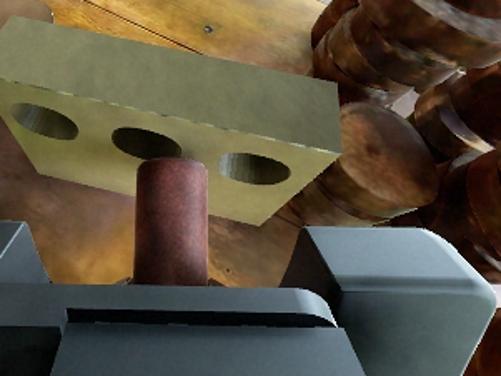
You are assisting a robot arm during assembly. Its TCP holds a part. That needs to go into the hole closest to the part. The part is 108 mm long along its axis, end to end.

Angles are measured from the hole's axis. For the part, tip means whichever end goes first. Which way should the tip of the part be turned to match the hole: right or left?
Right

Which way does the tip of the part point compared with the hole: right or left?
Left

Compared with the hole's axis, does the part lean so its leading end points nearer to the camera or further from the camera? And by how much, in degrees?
11 degrees nearer

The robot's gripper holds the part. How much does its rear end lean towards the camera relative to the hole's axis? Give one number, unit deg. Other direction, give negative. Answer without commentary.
-11

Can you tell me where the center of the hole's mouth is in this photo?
x=146, y=146

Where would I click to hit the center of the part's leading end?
x=171, y=162

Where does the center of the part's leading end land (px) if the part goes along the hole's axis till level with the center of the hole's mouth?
x=174, y=151
